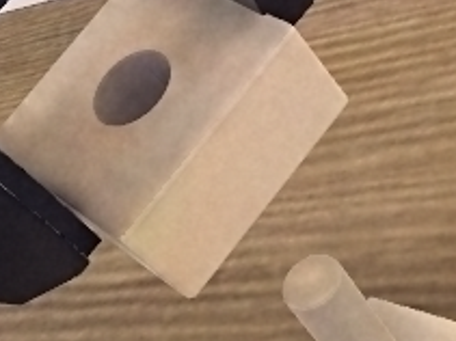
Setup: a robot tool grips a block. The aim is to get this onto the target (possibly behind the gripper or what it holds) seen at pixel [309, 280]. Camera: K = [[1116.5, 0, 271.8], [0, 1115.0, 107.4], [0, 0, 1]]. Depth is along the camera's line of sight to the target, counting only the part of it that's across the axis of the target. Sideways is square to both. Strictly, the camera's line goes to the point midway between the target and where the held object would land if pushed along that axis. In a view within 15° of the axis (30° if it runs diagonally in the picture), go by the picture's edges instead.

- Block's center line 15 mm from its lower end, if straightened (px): [136, 73]
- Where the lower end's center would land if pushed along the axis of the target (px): [295, 275]
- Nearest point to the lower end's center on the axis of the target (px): [214, 157]

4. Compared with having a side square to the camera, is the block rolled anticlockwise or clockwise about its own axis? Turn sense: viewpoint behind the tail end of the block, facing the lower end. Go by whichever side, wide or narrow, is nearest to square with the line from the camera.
Anticlockwise
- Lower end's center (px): [199, 153]

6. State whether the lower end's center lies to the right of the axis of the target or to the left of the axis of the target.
Left
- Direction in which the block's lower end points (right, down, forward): [0.46, 0.54, 0.70]
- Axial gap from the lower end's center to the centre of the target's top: 27.5 mm

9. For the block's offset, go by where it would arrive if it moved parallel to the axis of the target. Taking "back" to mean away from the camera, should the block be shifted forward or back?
forward

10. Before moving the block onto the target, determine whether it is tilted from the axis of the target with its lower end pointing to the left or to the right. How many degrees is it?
Right, 5 deg
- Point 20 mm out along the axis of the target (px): [242, 193]

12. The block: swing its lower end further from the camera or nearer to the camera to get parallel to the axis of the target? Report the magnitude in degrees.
Nearer, 5 deg

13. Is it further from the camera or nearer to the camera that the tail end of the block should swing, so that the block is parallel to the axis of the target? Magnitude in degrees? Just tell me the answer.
Further, 5 deg
